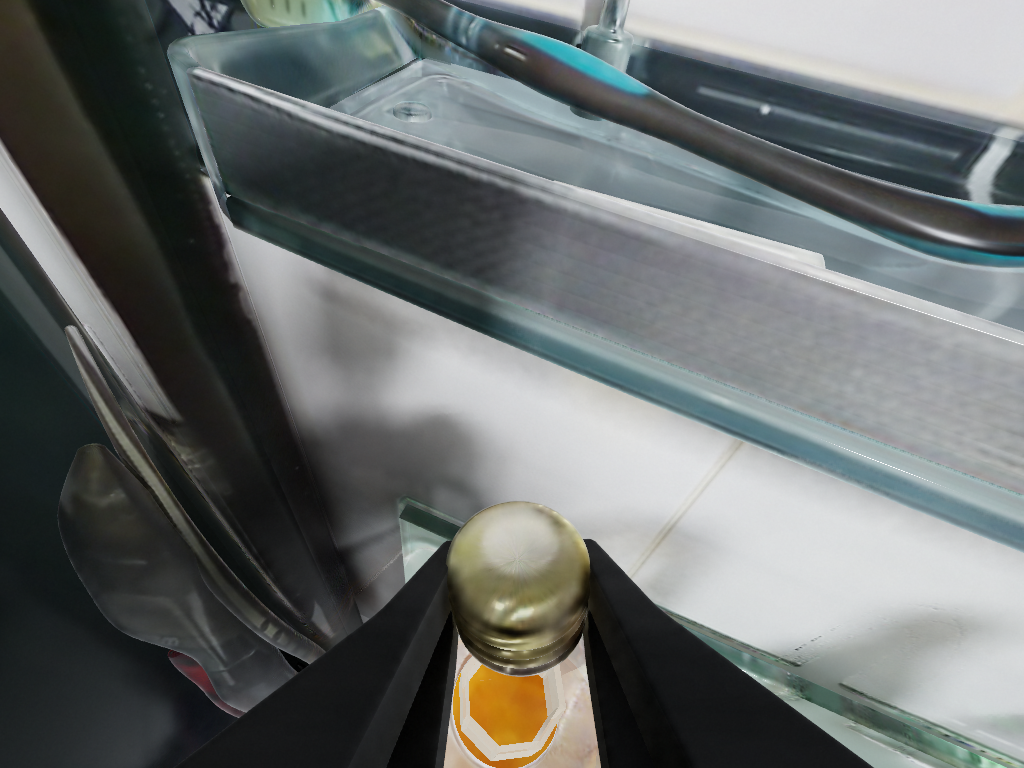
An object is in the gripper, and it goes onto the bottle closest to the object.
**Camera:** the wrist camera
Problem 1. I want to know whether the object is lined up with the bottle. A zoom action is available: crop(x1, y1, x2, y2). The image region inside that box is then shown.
crop(320, 428, 660, 768)
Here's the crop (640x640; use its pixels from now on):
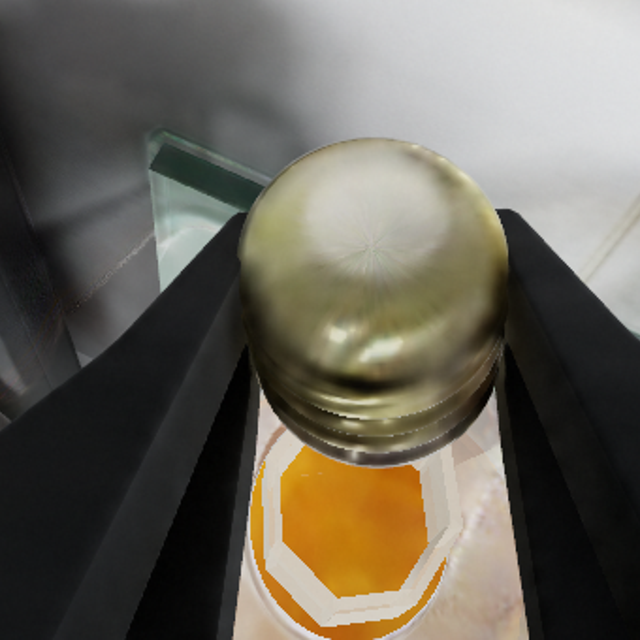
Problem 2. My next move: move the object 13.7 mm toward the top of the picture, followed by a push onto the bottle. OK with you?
Not yet. That move goes the wrong way. Tilt the object's upper end 8 degrees to the right and 5 degrees toward the bottom of the picture, pivoting on its lower end. Move the object 13.7 mm toward the bottom of the picture. Then push it straight on.
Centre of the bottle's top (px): (364, 489)
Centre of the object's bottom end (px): (377, 328)
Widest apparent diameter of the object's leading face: 254 px
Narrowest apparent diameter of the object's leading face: 250 px
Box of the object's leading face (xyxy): [252, 214, 502, 467]
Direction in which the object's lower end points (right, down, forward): [0.01, 0.73, 0.69]
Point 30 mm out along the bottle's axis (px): (404, 421)
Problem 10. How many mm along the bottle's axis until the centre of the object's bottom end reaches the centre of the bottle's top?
Hard to tell from nearly end-on: about 9 to 23 mm. A look from the side would help.
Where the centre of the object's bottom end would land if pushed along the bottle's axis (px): (364, 361)
